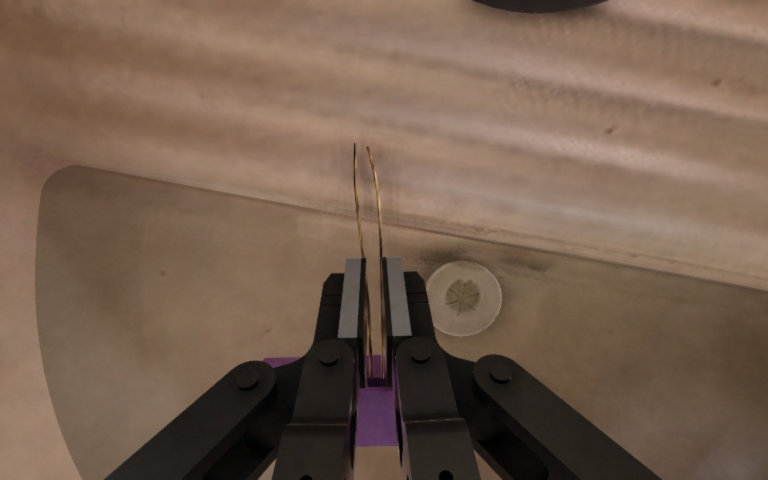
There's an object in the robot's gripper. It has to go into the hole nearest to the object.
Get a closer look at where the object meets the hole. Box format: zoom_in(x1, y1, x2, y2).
zoom_in(320, 290, 440, 410)
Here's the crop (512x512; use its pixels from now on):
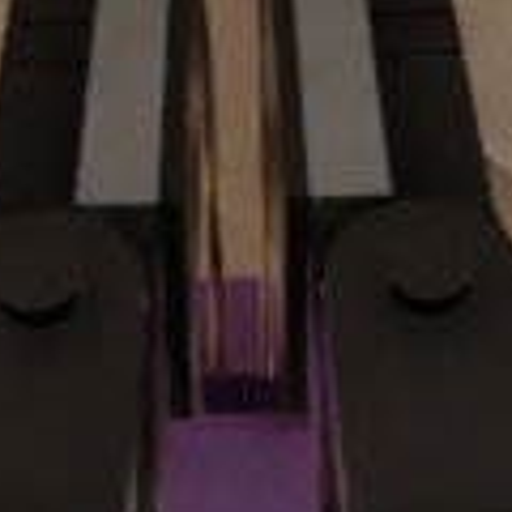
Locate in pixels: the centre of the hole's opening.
(245, 393)
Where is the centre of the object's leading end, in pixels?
(242, 368)
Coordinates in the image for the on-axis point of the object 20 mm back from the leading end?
(230, 147)
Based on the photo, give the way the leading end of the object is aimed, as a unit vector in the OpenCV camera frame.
[0.05, 0.99, 0.13]
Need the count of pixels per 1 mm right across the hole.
11.7
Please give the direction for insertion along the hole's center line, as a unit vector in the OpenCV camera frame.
[0.03, 0.99, 0.15]
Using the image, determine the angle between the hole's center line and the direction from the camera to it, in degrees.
61
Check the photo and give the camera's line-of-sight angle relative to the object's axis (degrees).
63
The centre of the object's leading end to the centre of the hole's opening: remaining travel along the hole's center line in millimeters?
0.9 mm
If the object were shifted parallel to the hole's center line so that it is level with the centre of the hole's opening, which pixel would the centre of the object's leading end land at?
(242, 378)
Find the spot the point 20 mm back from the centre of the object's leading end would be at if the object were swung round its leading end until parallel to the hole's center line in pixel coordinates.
(233, 148)
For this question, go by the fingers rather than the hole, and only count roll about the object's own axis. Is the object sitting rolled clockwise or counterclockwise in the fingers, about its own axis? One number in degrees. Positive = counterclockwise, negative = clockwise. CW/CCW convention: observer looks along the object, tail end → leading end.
-3
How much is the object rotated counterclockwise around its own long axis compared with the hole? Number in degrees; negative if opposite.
-1
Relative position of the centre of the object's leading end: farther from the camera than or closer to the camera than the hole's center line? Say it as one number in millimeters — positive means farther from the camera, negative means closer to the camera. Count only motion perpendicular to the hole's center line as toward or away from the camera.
2.6
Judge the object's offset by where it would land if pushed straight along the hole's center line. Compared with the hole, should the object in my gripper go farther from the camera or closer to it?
It should go closer to the camera.
